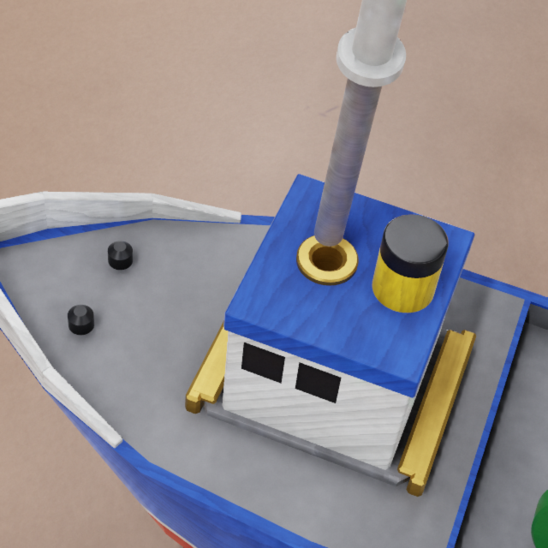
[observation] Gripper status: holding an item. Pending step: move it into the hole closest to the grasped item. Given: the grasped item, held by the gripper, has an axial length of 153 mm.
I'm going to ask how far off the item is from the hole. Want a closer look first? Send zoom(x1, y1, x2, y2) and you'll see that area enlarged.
zoom(250, 150, 400, 300)
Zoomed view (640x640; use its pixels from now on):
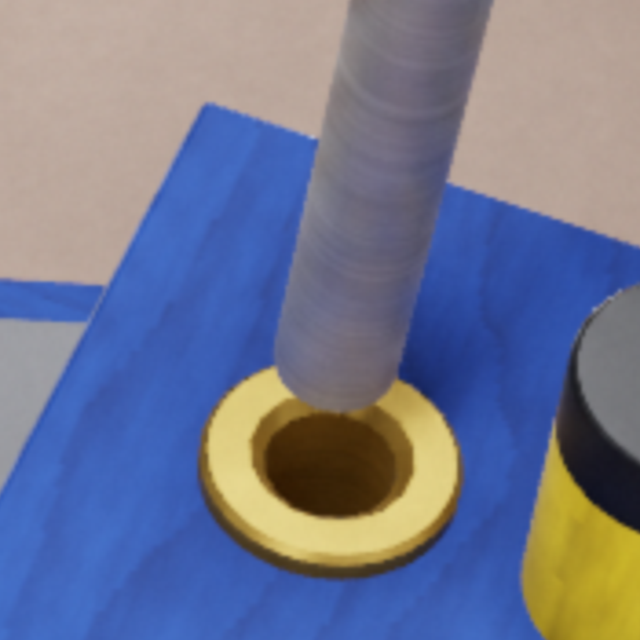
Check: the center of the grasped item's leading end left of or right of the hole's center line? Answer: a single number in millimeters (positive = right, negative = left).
-1
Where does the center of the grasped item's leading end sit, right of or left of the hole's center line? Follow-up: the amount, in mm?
Left, 1 mm
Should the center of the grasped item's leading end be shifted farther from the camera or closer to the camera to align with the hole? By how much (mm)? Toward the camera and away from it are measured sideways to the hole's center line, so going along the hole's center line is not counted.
Closer, 3 mm
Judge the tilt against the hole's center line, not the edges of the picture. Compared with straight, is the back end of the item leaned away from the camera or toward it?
Toward the camera
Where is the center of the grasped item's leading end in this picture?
(332, 373)
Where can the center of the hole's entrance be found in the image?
(332, 455)
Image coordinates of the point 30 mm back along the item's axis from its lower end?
(397, 98)
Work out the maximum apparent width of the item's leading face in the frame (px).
117 px
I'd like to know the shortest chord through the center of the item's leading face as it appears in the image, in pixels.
97 px
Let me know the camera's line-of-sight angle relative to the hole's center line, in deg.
40°
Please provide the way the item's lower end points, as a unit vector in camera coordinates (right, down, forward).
[-0.09, 0.51, 0.86]
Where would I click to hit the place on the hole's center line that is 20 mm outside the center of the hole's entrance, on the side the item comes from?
(368, 248)
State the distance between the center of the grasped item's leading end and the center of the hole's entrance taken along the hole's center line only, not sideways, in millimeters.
4 mm
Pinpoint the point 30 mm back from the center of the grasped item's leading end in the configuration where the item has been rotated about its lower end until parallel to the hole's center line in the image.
(388, 47)
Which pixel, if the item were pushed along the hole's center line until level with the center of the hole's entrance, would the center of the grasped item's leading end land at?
(324, 418)
